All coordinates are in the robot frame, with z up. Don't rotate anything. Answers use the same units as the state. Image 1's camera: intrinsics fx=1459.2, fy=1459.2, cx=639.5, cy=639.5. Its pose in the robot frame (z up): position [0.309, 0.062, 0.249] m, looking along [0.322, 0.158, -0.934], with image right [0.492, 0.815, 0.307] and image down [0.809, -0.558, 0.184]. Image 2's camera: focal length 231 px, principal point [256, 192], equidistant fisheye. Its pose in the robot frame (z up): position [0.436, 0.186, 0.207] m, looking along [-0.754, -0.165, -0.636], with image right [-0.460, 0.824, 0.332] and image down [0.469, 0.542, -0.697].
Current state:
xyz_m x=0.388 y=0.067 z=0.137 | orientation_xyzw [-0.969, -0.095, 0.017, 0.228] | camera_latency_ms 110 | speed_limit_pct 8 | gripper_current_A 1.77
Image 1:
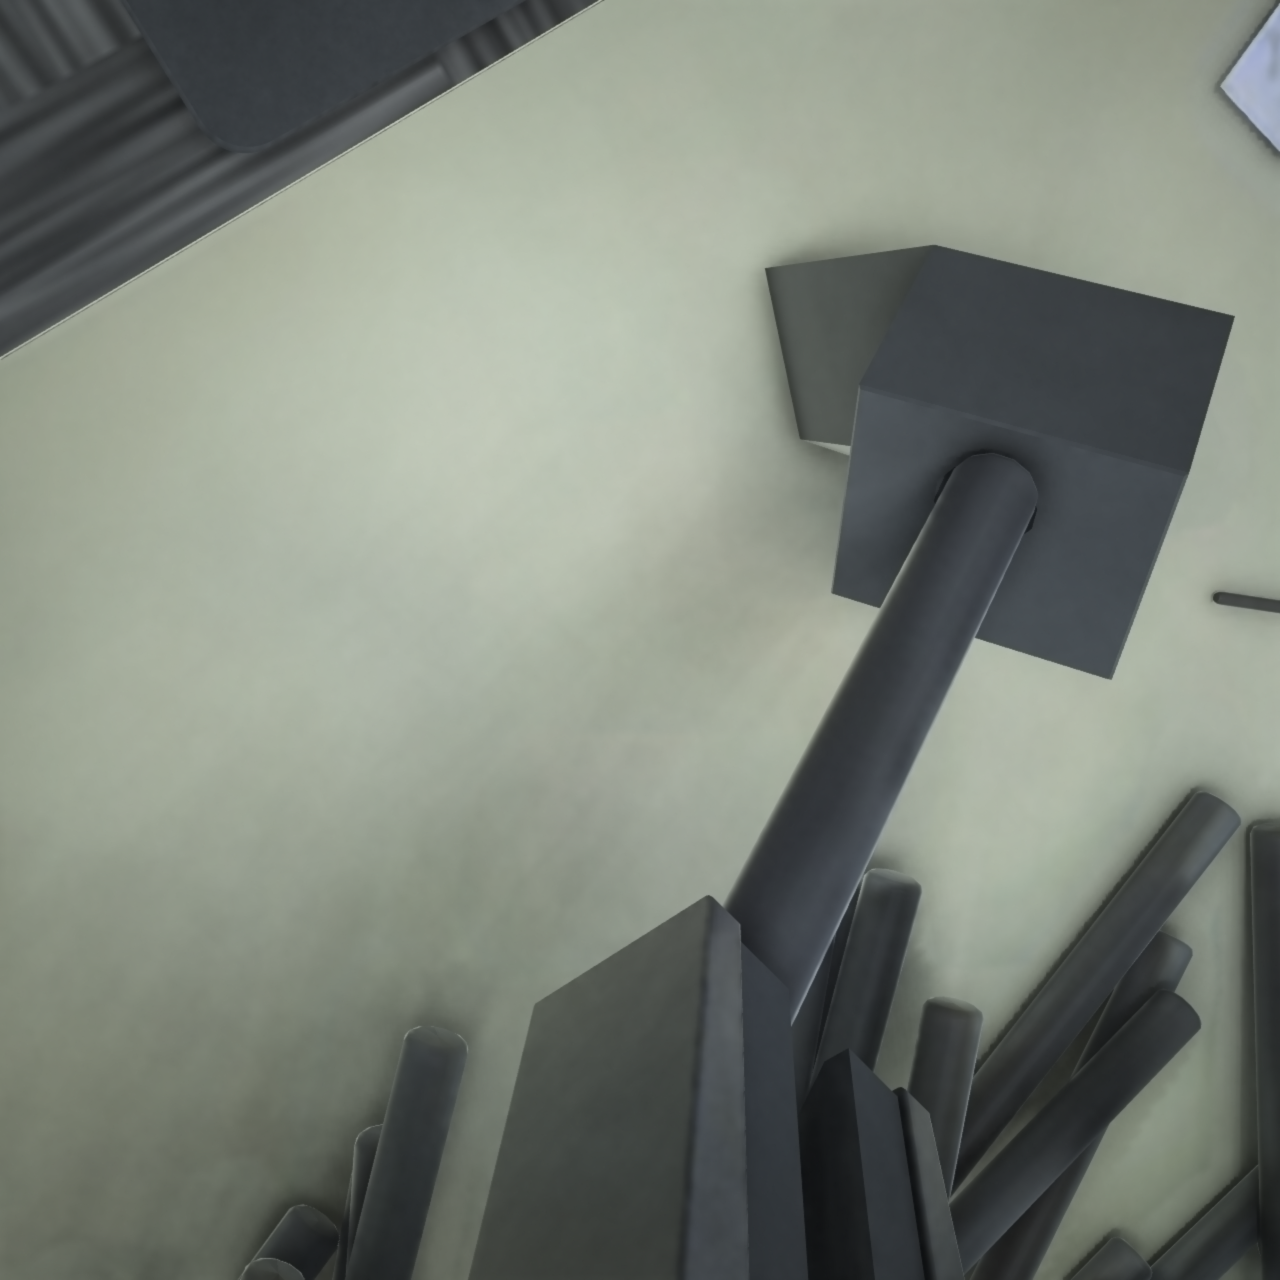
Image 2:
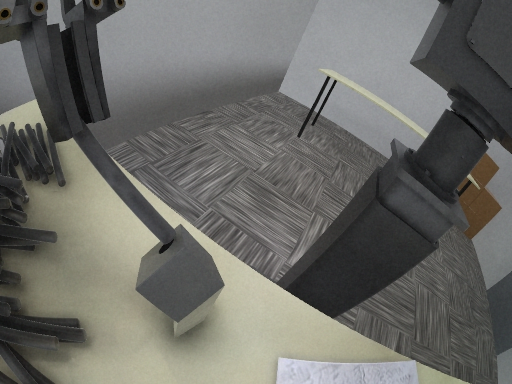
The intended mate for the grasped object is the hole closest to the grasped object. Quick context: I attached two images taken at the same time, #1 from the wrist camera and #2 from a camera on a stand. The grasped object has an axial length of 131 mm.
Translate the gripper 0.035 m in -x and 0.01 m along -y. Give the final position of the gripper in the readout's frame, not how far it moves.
x=0.353 y=0.057 z=0.137
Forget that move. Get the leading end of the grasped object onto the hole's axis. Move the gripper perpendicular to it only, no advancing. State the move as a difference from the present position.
x=0.004 y=-0.002 z=-0.004
